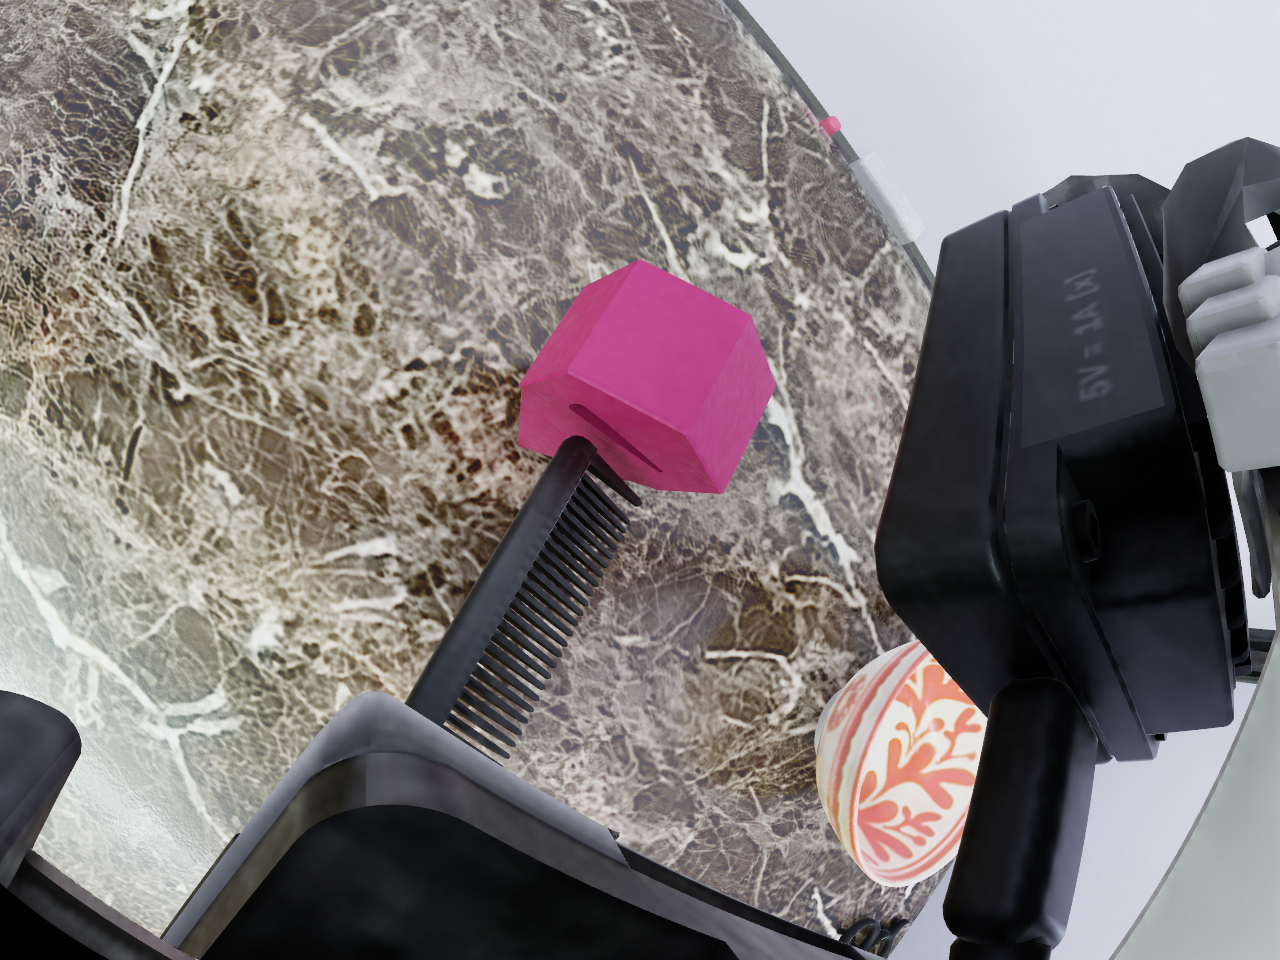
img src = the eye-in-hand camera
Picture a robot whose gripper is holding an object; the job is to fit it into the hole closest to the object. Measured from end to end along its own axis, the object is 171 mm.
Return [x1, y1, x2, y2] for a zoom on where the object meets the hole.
[420, 250, 870, 700]
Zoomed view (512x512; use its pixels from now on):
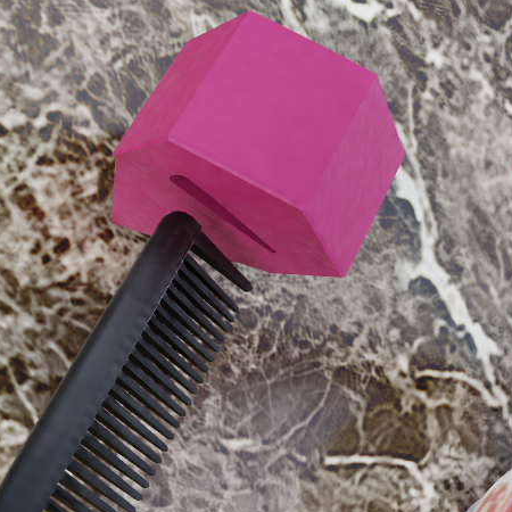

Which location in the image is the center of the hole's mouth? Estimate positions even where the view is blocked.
[225, 215]

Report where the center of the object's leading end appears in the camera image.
[214, 247]

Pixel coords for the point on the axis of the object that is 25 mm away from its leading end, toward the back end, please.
[164, 339]

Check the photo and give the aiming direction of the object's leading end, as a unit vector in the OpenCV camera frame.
[0.35, -0.71, 0.62]

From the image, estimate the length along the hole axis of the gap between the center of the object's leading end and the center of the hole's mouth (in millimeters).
7

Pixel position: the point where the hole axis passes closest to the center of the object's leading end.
[210, 243]

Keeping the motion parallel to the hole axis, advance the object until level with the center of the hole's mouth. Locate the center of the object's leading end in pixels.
[229, 220]

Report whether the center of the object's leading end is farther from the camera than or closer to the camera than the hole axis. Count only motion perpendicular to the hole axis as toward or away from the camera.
farther

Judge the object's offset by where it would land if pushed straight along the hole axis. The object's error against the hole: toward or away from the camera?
Away

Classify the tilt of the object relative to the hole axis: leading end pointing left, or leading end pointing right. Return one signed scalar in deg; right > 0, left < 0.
-1.0

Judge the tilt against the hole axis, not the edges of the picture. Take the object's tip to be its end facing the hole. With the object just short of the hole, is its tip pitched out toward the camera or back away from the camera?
Back away from the camera

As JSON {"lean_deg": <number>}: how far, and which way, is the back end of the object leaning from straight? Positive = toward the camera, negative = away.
{"lean_deg": 23.1}

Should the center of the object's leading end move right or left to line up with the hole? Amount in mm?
1 mm left

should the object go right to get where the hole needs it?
no
